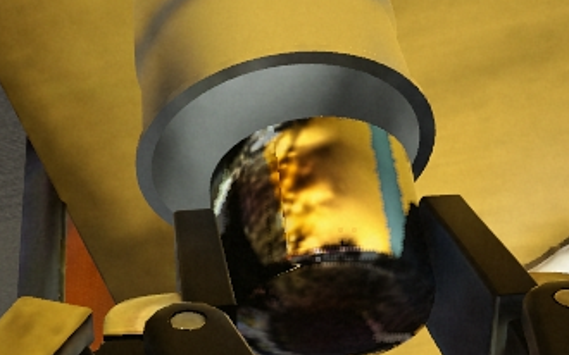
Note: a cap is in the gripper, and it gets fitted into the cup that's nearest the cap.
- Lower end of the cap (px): (308, 181)
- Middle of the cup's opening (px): (283, 157)
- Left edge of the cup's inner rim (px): (154, 184)
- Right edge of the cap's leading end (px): (410, 165)
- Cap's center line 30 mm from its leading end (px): (326, 316)
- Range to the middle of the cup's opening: 19.0 cm
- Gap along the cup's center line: 7 mm
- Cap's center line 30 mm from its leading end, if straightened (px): (335, 316)
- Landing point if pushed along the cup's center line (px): (302, 152)
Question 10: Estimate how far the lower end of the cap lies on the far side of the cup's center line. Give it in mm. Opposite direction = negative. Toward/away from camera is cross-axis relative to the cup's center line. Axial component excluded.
0
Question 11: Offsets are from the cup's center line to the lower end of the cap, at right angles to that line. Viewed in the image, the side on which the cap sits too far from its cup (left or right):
Right
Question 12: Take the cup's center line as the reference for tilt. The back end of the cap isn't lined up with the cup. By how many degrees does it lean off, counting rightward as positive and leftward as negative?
-3°
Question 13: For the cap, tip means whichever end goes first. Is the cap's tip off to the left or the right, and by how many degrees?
The right, 3°
